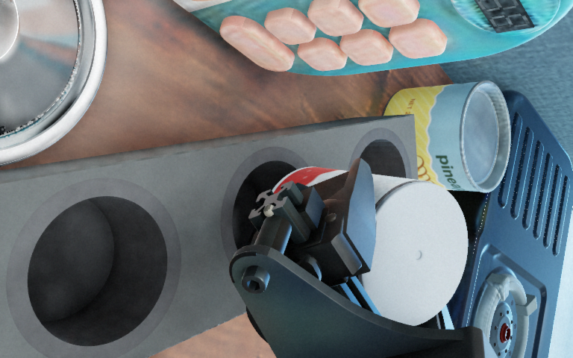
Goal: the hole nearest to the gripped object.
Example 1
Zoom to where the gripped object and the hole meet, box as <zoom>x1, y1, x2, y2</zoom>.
<zoom>150, 20, 480, 350</zoom>
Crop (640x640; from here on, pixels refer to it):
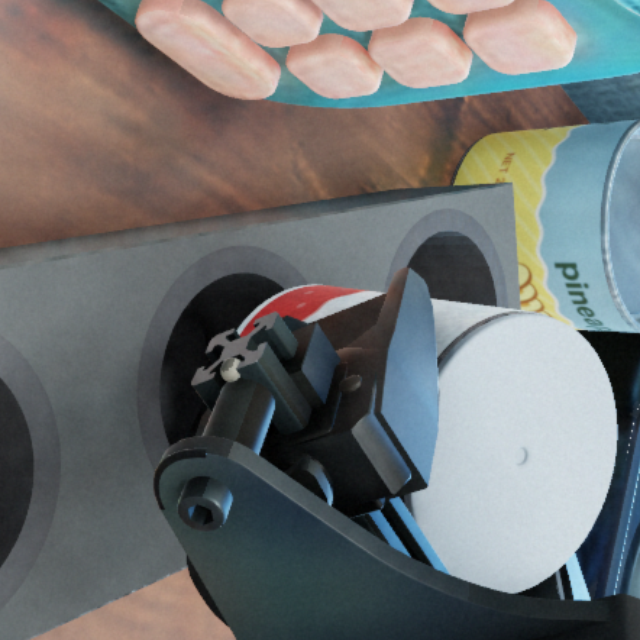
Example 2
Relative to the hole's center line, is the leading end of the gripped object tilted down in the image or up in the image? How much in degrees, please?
up, 5.8°
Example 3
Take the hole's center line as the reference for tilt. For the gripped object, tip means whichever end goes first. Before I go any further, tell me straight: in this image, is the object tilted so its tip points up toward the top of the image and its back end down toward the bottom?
Yes
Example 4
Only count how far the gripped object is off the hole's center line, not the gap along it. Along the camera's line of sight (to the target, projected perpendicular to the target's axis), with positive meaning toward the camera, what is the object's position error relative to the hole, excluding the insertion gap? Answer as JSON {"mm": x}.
{"mm": -4.5}
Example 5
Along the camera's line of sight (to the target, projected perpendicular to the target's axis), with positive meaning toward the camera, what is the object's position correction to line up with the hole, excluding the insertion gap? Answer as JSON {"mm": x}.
{"mm": 4.5}
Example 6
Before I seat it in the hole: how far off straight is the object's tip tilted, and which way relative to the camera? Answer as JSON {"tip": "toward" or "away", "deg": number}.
{"tip": "away", "deg": 13.5}
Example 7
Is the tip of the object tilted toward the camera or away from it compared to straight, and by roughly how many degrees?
Away from the camera, 13.5°
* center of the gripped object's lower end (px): [306, 392]
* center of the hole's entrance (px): [244, 383]
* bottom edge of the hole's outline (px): [231, 493]
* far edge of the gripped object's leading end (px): [390, 404]
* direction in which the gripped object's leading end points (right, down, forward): [-0.53, -0.10, 0.85]
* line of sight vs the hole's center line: 45.2°
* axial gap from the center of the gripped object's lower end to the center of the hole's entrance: 13.5 mm
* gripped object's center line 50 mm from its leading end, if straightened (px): [525, 417]
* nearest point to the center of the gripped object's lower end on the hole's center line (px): [291, 388]
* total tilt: 14.7°
